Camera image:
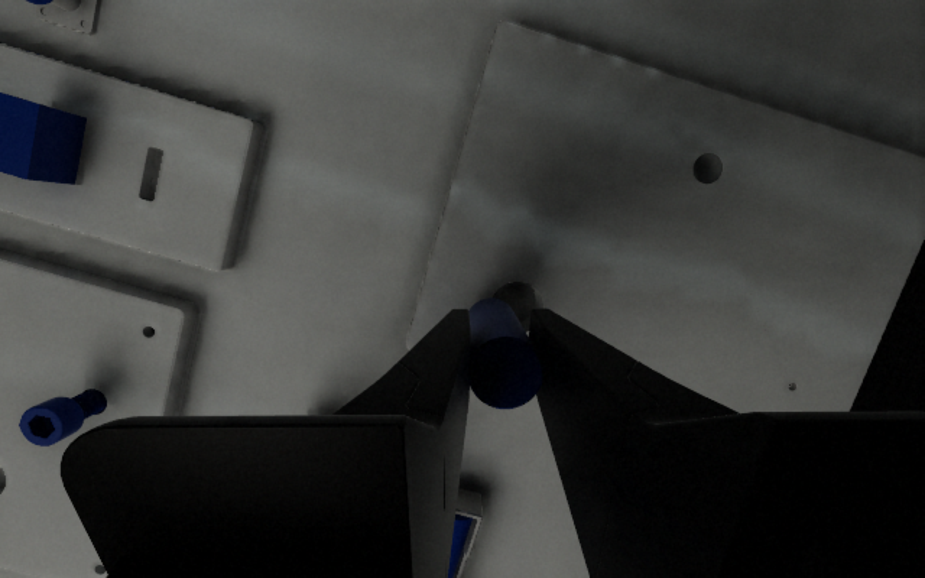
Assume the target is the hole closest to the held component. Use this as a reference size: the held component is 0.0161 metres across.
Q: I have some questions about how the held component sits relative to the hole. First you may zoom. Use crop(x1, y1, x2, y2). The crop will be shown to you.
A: crop(400, 220, 590, 410)
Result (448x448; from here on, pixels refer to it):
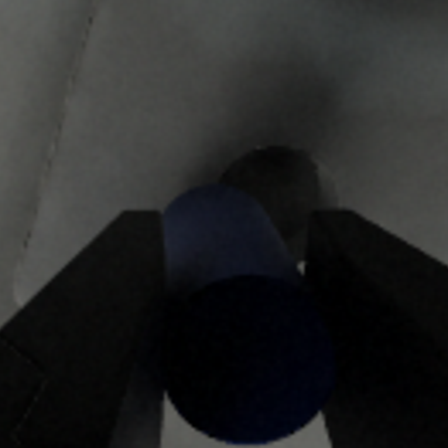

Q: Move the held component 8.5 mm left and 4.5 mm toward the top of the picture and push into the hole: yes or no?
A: No. That move goes the wrong way. Shift the held component 8.5 mm right and 4.5 mm toward the top of the picture. Then push it straight in.

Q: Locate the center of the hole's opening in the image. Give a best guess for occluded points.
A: [276, 207]

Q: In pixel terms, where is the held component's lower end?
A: [213, 241]

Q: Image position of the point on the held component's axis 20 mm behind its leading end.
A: [225, 279]

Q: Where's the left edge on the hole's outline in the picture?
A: [213, 207]

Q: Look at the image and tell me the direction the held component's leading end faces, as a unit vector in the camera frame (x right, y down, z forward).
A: [0.00, -0.15, 0.99]

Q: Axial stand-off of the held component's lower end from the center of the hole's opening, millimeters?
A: Can't tell exactly from nearly end-on: probably 0 to 8 mm. A look from the side would help.

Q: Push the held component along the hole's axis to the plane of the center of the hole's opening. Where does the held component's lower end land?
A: [213, 239]
